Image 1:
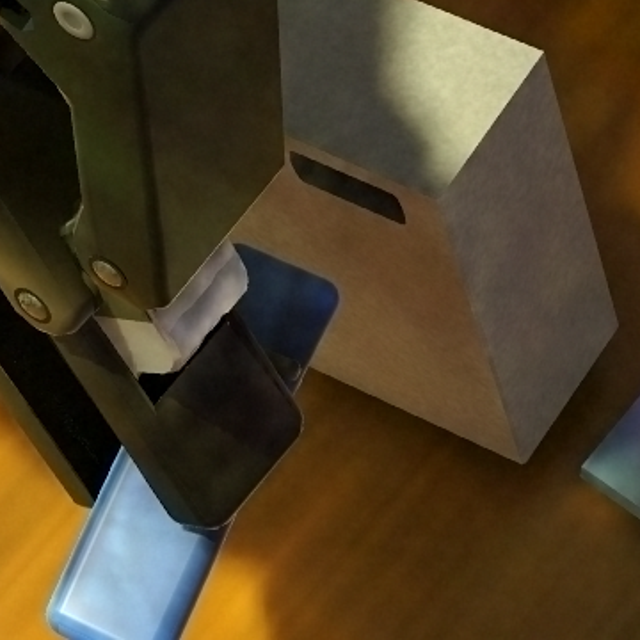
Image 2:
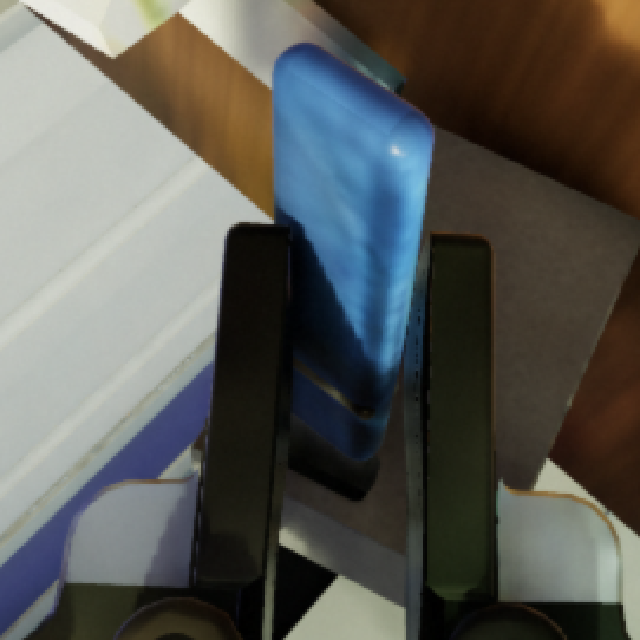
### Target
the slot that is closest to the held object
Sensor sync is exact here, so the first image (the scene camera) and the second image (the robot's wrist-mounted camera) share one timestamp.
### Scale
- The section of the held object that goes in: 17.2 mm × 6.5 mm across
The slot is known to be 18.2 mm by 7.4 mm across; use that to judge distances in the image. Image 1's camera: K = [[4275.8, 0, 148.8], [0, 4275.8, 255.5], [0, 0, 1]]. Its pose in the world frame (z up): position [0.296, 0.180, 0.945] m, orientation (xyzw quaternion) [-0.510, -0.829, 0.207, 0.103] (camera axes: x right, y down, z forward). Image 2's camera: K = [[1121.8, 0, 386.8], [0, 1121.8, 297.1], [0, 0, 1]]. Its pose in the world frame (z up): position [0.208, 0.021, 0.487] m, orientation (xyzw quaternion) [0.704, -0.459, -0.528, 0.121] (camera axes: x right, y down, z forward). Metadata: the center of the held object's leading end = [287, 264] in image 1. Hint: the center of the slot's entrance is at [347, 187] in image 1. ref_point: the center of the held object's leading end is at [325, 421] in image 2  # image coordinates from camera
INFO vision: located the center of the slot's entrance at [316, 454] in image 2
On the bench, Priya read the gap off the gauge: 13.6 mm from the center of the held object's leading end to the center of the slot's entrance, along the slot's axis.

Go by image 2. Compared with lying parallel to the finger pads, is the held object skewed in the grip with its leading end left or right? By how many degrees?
Left, 1°
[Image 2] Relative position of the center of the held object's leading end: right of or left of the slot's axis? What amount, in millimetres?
Right, 0.5 mm
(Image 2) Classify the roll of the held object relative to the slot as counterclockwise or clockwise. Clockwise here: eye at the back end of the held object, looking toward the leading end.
Clockwise
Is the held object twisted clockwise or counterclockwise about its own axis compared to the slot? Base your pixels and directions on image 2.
Clockwise
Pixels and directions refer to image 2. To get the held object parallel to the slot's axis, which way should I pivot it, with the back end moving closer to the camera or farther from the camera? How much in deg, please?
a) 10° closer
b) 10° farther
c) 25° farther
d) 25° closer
a
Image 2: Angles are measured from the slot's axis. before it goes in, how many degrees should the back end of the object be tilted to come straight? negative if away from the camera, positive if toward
+10°
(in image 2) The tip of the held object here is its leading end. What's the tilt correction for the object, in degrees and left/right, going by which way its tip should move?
2° left
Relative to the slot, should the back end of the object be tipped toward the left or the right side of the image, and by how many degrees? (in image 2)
Toward the right side, 2 degrees
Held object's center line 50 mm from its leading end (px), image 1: [118, 599]
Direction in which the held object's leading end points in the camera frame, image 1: [0.44, -0.86, 0.26]
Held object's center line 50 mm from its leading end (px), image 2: [353, 147]
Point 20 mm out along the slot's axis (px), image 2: [325, 401]
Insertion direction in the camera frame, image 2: [-0.11, 0.45, 0.88]
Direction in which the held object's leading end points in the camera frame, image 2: [-0.10, 0.61, 0.79]
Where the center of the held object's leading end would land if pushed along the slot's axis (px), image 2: [319, 455]
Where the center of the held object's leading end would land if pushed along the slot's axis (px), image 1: [343, 186]
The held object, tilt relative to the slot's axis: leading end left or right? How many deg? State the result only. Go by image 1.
Left, 9°
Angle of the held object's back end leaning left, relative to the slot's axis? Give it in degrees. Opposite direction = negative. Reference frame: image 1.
-9
